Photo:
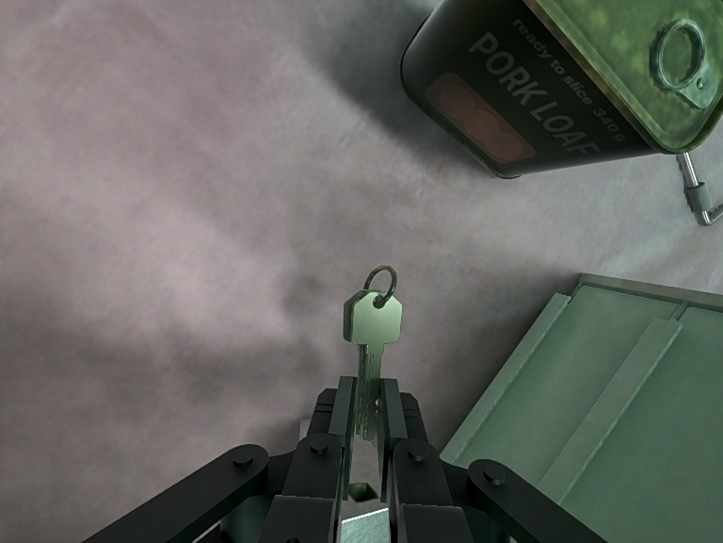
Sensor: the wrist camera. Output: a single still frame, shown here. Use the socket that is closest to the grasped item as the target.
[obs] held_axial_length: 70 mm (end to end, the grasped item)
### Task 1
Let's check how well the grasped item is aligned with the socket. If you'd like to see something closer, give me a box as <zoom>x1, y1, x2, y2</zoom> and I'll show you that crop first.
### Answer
<zoom>270, 350, 440, 520</zoom>
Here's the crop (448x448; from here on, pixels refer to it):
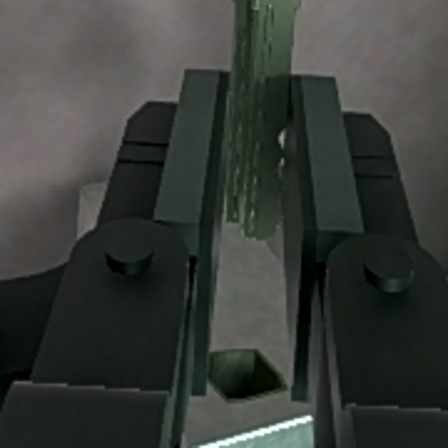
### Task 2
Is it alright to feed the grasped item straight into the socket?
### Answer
No. Move the grasped item 4.6 mm towards the camera. Then slide it straight in.
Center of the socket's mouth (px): (239, 372)
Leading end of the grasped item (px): (248, 230)
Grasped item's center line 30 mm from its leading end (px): (260, 42)
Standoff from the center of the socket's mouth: 20.0 mm
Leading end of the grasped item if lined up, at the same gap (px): (251, 250)
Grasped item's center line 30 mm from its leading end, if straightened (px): (265, 43)
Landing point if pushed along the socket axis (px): (237, 349)
